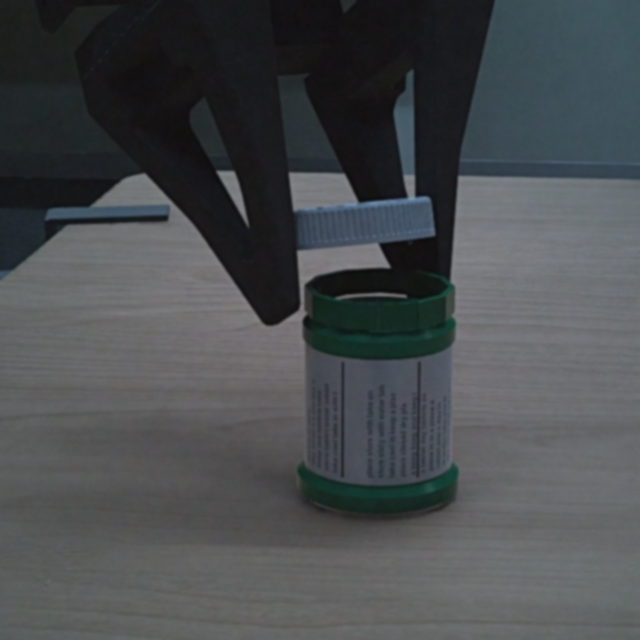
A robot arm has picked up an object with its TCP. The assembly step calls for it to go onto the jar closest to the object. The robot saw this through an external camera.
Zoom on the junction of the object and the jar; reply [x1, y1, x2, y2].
[130, 0, 520, 390]
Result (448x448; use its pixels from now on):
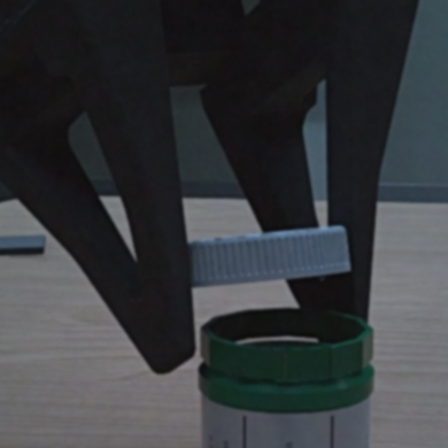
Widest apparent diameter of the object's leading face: 197 px
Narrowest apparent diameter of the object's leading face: 5 px
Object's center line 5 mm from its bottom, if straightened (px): (252, 256)
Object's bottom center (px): (252, 280)
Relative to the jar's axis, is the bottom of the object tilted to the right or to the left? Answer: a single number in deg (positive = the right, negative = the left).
6
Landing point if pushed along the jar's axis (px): (252, 314)
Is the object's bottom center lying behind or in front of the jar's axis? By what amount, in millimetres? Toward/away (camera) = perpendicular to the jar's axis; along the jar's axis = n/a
Behind, 10.7 mm
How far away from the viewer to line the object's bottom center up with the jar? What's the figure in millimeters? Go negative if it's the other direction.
-10.7
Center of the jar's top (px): (286, 327)
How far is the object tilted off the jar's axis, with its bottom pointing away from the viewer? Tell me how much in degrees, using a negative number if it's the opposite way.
-12
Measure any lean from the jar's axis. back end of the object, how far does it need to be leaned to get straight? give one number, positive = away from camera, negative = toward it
-12°
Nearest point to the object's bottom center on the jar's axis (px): (286, 292)
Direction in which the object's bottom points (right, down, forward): [0.10, 0.99, 0.06]
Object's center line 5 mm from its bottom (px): (249, 256)
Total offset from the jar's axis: 12.8 mm
